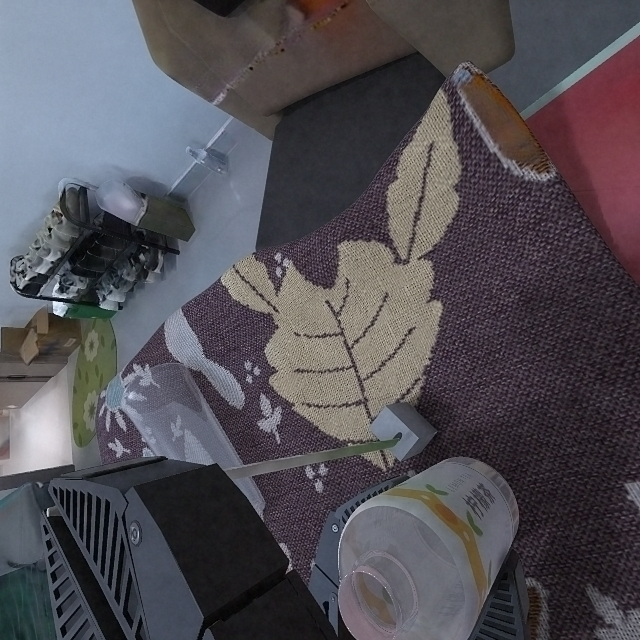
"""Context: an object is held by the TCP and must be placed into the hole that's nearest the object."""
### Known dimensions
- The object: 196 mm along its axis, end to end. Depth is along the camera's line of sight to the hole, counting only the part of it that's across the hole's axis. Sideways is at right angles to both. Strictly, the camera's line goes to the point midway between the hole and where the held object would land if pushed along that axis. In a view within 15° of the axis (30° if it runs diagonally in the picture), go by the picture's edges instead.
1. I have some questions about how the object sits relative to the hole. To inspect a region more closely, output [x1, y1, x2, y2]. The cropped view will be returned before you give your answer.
[350, 400, 450, 500]
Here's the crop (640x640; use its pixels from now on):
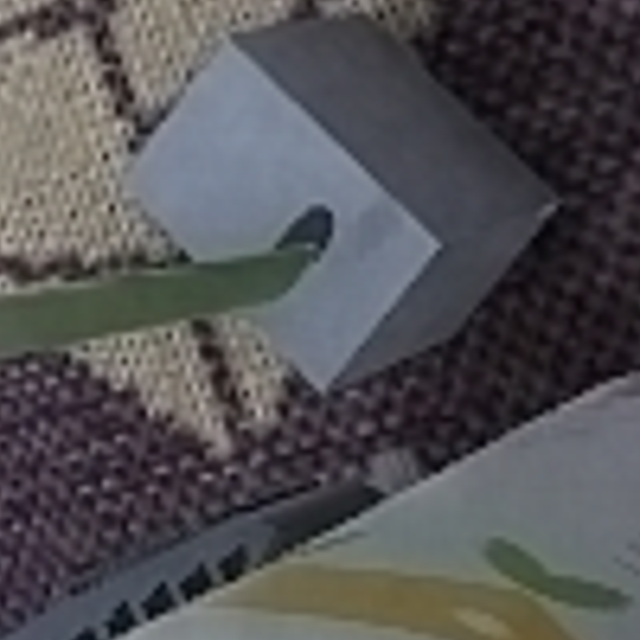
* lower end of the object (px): (294, 274)
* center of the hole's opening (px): (301, 246)
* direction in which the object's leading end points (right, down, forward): [0.69, 0.13, 0.72]
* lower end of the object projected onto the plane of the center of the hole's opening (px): (330, 261)
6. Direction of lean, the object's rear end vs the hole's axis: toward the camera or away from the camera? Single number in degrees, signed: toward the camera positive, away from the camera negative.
-6
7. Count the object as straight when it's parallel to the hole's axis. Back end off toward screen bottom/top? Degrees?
Toward screen top, 4°
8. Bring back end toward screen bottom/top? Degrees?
Toward screen bottom, 4°
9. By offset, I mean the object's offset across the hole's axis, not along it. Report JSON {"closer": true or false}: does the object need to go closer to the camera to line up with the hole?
{"closer": false}
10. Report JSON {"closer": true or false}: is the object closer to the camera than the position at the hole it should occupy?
{"closer": true}
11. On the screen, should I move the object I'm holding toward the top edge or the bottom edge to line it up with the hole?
top
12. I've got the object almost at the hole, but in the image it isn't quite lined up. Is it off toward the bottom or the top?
bottom
